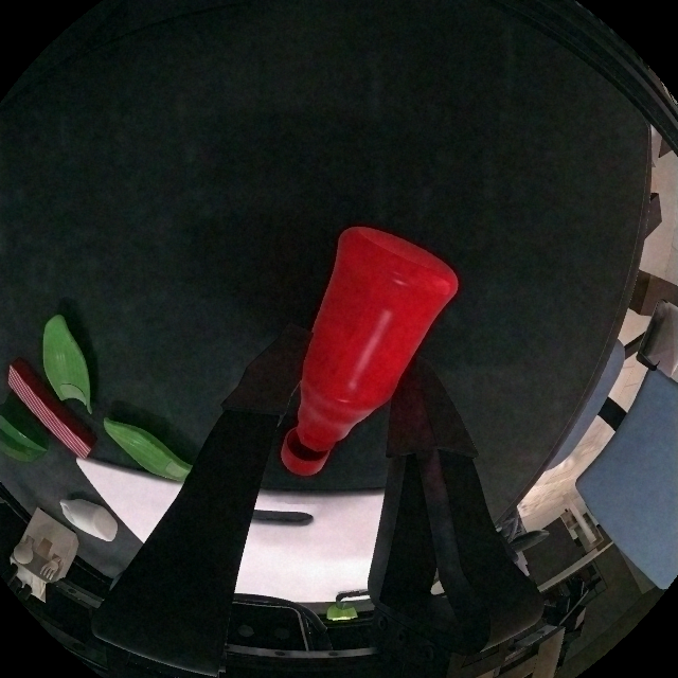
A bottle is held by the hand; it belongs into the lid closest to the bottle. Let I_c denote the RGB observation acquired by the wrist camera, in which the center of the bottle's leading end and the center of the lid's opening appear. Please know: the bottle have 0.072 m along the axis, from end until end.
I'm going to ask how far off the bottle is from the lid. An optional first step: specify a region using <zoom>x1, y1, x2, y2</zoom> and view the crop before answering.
<zoom>150, 310, 430, 590</zoom>
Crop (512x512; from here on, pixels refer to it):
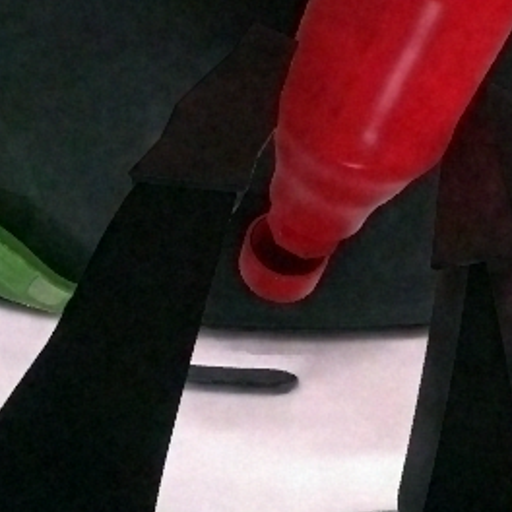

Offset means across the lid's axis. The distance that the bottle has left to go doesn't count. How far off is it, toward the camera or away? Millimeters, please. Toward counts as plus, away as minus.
+8 mm
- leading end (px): [304, 226]
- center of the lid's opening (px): [288, 243]
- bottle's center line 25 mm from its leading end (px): [346, 143]
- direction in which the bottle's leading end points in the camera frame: [-0.33, 0.79, 0.52]
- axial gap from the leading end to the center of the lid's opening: 18 mm
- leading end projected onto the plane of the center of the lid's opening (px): [286, 271]
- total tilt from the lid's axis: 2.7 deg
